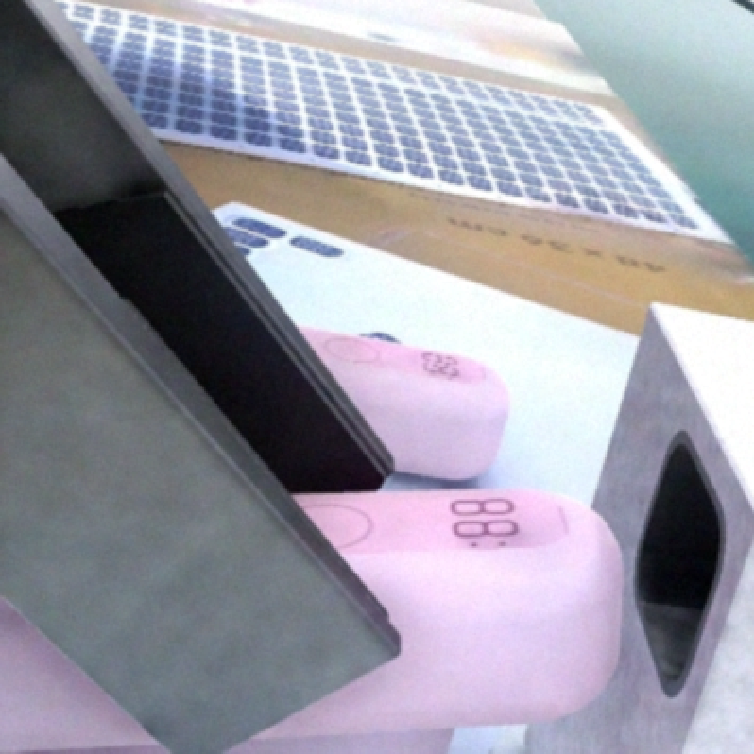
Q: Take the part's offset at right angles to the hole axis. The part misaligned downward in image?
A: Yes

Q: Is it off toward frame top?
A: No

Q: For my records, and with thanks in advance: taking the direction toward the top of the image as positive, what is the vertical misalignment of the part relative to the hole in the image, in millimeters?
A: -6 mm

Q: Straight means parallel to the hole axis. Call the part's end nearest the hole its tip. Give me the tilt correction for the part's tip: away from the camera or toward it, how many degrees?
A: Away from the camera, 6°

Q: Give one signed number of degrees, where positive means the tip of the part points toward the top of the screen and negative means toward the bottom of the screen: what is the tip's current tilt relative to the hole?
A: 11

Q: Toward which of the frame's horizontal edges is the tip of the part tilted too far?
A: Toward the top edge

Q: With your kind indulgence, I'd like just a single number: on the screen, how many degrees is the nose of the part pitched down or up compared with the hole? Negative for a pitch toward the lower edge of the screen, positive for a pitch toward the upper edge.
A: +11°

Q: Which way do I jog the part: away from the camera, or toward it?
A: toward
